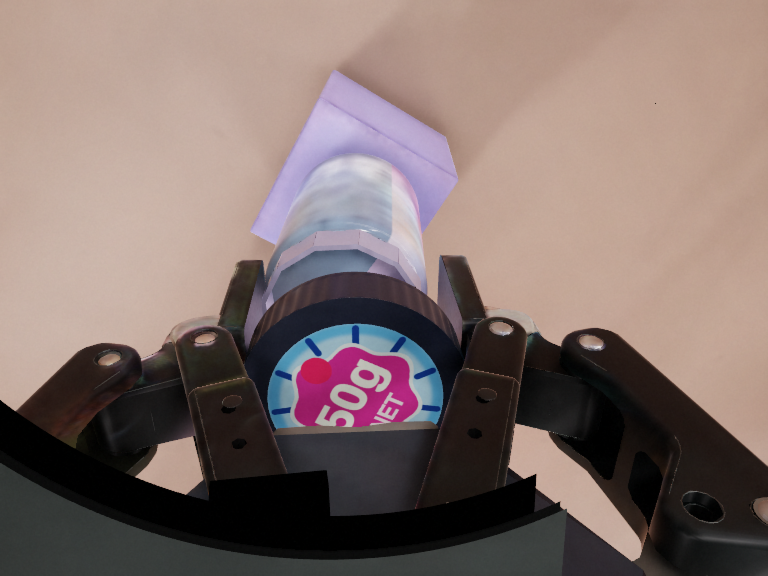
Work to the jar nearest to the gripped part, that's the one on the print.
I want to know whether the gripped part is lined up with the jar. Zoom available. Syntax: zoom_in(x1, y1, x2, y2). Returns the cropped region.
zoom_in(280, 170, 620, 510)
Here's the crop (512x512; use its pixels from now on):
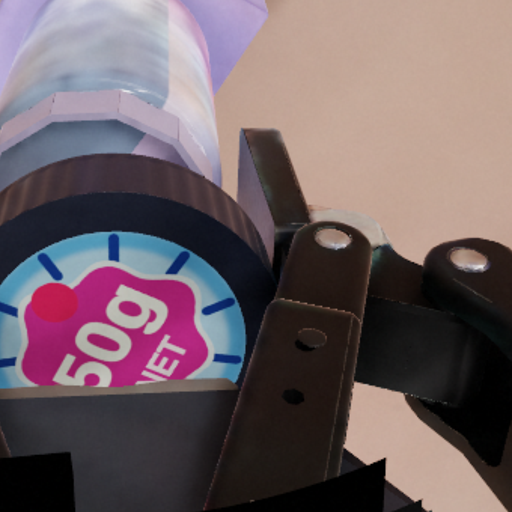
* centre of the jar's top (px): (95,221)
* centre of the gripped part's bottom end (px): (113,298)
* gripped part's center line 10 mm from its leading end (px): (113,334)
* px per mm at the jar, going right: 5.4
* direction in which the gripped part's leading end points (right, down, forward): [-0.04, -0.42, 0.90]
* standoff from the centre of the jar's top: 23.7 mm
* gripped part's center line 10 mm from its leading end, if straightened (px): (109,338)
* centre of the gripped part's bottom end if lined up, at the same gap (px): (85,299)
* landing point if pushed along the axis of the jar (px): (119,221)
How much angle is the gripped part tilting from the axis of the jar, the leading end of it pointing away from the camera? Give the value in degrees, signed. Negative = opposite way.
4
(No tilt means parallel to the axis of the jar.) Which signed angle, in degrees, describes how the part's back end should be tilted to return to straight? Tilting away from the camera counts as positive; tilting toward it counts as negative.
+4°
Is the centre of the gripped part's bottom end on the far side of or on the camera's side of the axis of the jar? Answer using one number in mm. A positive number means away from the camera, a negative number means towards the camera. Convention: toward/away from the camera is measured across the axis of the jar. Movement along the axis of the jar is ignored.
-0.7
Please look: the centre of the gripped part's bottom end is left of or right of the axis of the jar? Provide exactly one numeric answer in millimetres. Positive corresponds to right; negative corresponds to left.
4.5
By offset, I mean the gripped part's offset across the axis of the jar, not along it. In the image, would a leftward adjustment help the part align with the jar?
Yes
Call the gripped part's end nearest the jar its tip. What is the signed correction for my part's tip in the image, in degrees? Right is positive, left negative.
3°
